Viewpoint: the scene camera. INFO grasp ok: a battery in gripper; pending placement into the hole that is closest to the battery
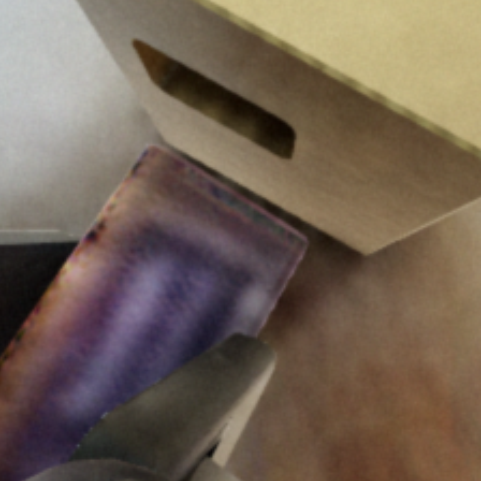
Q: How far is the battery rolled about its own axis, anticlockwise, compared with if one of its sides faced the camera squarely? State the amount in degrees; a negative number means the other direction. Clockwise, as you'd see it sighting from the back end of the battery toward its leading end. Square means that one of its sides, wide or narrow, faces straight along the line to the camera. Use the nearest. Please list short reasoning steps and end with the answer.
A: Across its leading end, its midline runs from (149, 147) to (298, 241)
Square to the camera, that would run from (149, 149) to (300, 241)
So it's rolled about 5° clockwise
Final answer: -5
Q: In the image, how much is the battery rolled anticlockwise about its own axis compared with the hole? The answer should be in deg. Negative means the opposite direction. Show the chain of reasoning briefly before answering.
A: Across its leading end, its midline runs from (149, 147) to (298, 241)
Matched to the hole, that would run from (151, 153) to (302, 239)
So it's rolled about 15° clockwise
Final answer: -15
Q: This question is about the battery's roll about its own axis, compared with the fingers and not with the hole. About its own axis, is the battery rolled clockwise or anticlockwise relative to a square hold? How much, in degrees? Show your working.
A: Across its leading end, its midline runs from (149, 147) to (298, 241)
Square in the fingers, that would run from (155, 157) to (302, 237)
So it's rolled about 24° clockwise
Final answer: clockwise, 24 degrees
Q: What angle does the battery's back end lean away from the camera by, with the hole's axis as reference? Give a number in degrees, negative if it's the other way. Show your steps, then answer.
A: If it were straight, the battery would be seen about 82° from end-on
It's seen about 81° from end-on
Its back end leans 82 - 81 = 1° nearer to the camera, so its leading end points further from the camera
Final answer: -1
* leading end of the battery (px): (226, 196)
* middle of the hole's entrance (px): (217, 104)
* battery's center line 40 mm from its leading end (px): (63, 456)
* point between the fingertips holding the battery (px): (136, 351)
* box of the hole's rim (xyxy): [126, 32, 297, 163]
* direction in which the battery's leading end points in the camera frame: [0.49, -0.84, 0.24]
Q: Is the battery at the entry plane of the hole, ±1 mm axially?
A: no
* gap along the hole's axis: 11.6 mm
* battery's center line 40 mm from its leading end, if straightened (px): (66, 455)
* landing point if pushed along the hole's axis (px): (266, 132)
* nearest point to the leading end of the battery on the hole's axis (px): (176, 167)
